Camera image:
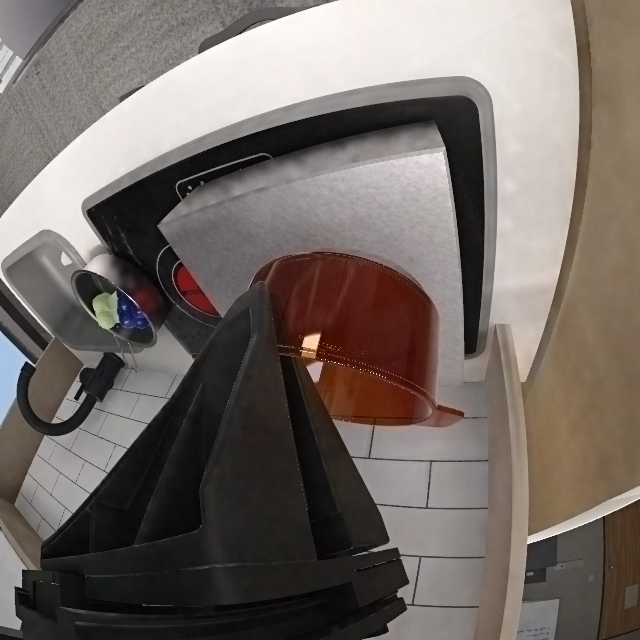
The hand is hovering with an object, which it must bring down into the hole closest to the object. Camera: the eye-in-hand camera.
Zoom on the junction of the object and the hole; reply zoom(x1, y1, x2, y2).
zoom(140, 70, 530, 460)
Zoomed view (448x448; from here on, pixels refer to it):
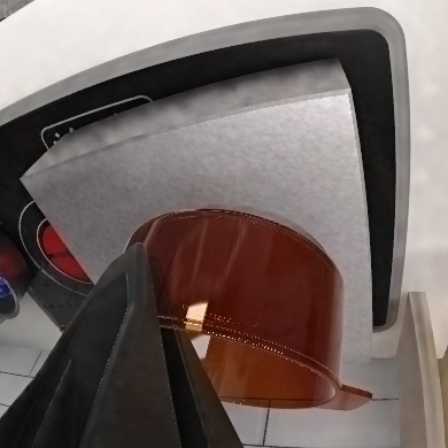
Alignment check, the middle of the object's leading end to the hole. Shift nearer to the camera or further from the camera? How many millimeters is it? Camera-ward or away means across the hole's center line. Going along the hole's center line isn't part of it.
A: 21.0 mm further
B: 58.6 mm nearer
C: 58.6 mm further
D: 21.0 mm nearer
A
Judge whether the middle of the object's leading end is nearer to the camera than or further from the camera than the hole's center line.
Nearer
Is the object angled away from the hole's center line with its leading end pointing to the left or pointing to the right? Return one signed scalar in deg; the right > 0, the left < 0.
1
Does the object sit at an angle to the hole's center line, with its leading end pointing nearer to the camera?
Yes
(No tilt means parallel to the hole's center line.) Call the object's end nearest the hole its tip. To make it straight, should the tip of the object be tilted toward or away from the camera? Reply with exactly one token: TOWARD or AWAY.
AWAY
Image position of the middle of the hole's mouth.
(236, 284)
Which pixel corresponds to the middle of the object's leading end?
(234, 276)
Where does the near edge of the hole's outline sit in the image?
(253, 207)
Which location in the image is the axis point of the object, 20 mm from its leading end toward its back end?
(222, 325)
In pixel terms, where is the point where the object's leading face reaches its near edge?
(247, 209)
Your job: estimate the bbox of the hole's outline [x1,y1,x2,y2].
[142, 204, 335, 340]
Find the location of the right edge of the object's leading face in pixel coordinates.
(336, 300)
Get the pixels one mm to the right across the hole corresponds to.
2.3
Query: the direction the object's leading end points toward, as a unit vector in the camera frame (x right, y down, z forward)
[0.24, -0.87, 0.44]
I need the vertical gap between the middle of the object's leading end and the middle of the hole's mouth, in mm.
14.6
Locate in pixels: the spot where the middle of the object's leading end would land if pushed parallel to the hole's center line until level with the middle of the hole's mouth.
(240, 249)
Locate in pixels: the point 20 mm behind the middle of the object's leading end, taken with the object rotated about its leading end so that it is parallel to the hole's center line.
(224, 319)
